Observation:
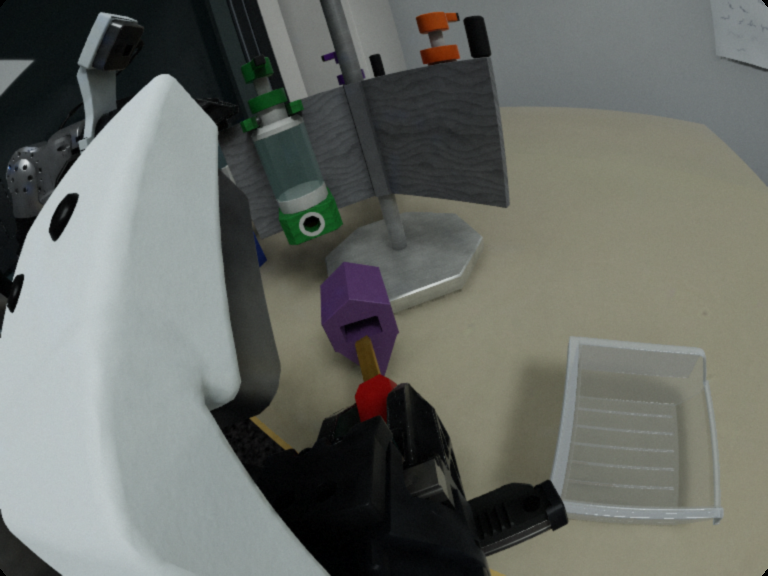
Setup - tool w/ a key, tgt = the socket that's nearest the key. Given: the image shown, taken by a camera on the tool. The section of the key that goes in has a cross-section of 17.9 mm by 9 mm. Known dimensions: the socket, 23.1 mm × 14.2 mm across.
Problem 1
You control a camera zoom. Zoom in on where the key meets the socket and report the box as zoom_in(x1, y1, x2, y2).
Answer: zoom_in(250, 280, 440, 470)
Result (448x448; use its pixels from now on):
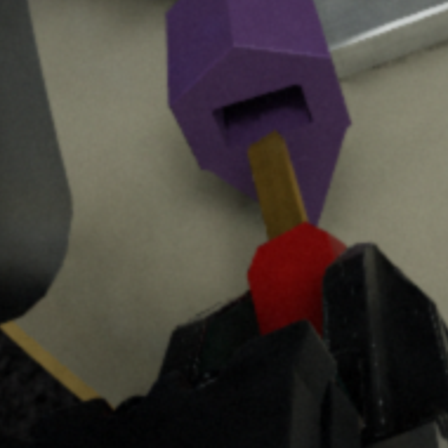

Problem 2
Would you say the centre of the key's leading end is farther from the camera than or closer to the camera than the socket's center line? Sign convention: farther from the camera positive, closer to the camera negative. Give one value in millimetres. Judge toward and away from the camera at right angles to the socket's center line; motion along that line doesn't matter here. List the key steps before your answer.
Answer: Leading end at (263, 139), socket at (263, 117)
Gap along the axis ≈ 15.1 mm
Pushed straight in, it lands at (256, 97)
Its miss has a component of 20.3 px closer to the camera
Scale that way ≈ 3.03 px/mm
Offset = 20.3 / 3.03 = 6.7 mm
So: -6.7

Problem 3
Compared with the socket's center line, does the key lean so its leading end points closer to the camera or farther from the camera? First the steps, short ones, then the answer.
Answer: If it were straight, the key would be seen about 43° from end-on
It's seen about 51° from end-on
Its back end leans 51 - 43 = 8° farther from the camera, so its leading end points closer to the camera
So: Closer

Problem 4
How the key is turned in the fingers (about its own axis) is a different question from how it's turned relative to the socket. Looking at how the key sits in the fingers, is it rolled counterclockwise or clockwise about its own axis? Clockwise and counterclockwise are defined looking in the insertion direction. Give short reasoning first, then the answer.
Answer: Across its leading end, its midline runs from (249, 147) to (278, 130)
Square in the fingers, that would run from (247, 146) to (279, 131)
So it's rolled about 8° counterclockwise
So: Counterclockwise

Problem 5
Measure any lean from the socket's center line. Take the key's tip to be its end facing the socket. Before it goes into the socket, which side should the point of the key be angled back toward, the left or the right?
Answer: It should be angled back toward the right.

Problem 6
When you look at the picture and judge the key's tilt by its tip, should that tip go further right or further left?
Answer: The tip should go further right.

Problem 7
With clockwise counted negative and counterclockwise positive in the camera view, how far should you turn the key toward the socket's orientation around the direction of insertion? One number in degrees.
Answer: -19°

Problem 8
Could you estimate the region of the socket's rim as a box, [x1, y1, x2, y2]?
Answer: [210, 83, 313, 149]

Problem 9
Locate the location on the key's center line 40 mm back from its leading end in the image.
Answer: (303, 287)

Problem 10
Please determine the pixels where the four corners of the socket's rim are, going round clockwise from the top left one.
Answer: (210, 110), (299, 83), (313, 123), (228, 149)

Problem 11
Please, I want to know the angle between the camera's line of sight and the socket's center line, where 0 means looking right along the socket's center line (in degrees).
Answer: 42 degrees

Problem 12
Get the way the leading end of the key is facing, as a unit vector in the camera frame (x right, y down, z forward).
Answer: [-0.24, -0.64, 0.73]

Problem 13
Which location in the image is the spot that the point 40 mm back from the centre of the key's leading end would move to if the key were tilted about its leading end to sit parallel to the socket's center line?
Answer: (289, 276)
